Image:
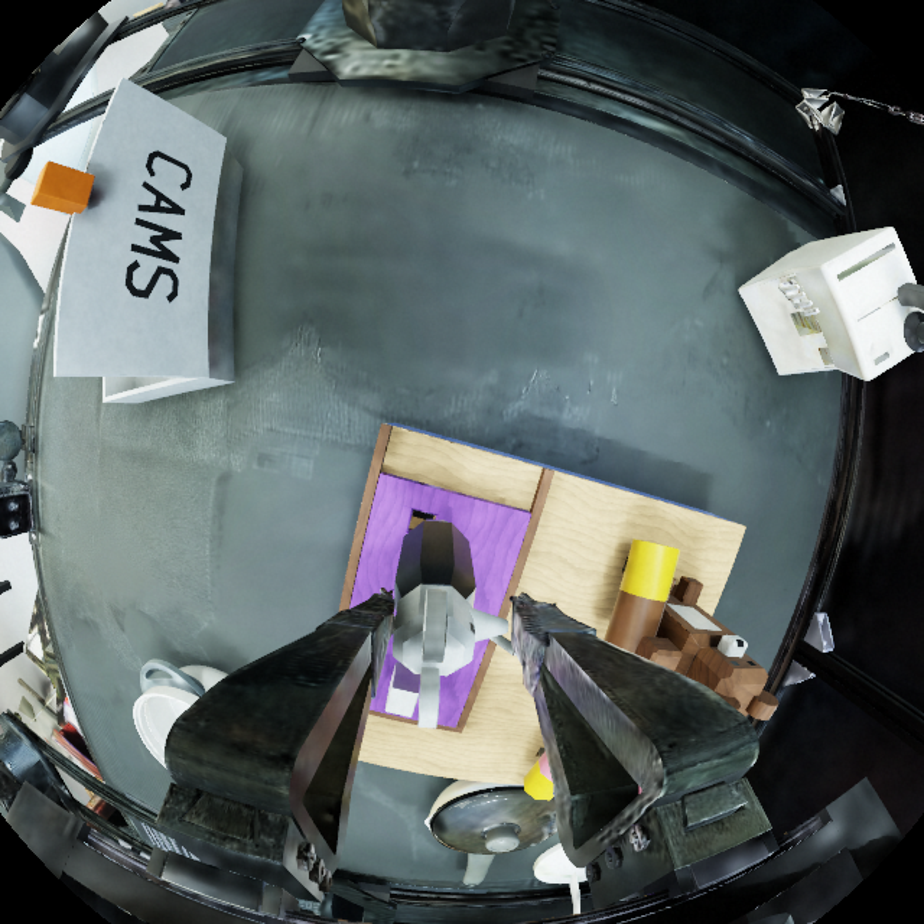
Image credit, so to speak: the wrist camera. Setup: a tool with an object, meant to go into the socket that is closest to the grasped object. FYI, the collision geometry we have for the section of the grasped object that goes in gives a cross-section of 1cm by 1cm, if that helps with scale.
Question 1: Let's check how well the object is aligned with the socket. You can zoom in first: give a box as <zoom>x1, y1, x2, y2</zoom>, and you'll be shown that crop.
<zoom>350, 450, 500, 600</zoom>
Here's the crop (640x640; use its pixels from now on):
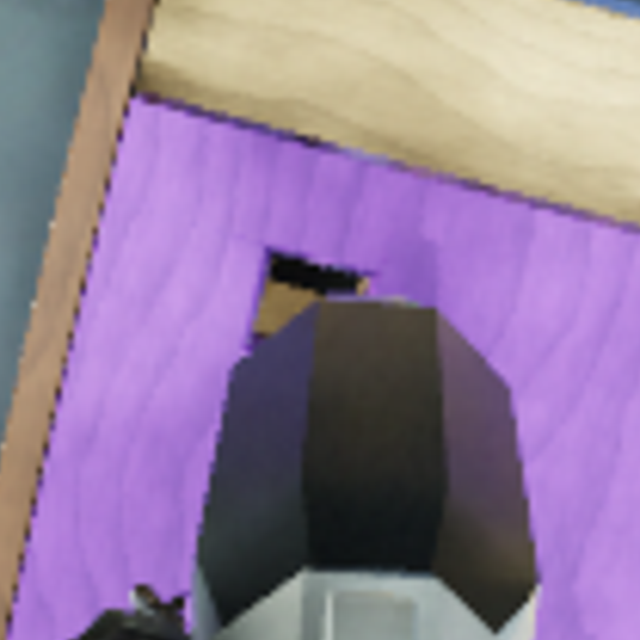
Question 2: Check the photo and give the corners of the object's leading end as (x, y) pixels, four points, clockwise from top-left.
(335, 287), (411, 293), (405, 362), (329, 356)
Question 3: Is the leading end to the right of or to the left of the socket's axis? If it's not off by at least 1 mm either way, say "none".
right
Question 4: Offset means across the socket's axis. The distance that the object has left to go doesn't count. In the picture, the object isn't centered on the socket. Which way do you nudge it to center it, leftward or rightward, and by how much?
Leftward, 6.8 mm
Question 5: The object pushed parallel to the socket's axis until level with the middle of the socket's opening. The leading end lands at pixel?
(370, 317)
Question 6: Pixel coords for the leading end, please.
(370, 325)
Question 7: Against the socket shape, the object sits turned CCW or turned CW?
CCW
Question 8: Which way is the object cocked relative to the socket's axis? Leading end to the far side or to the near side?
near side
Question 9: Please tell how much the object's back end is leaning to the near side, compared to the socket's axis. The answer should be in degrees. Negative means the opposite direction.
-8
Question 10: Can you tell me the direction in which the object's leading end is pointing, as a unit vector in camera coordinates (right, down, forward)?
[-0.05, -0.25, 0.97]
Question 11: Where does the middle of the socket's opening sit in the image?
(308, 313)
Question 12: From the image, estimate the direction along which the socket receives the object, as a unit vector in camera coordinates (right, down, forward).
[-0.04, -0.11, 0.99]
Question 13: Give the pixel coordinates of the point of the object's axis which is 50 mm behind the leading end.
(363, 572)
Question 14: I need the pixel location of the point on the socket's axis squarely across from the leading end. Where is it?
(306, 322)
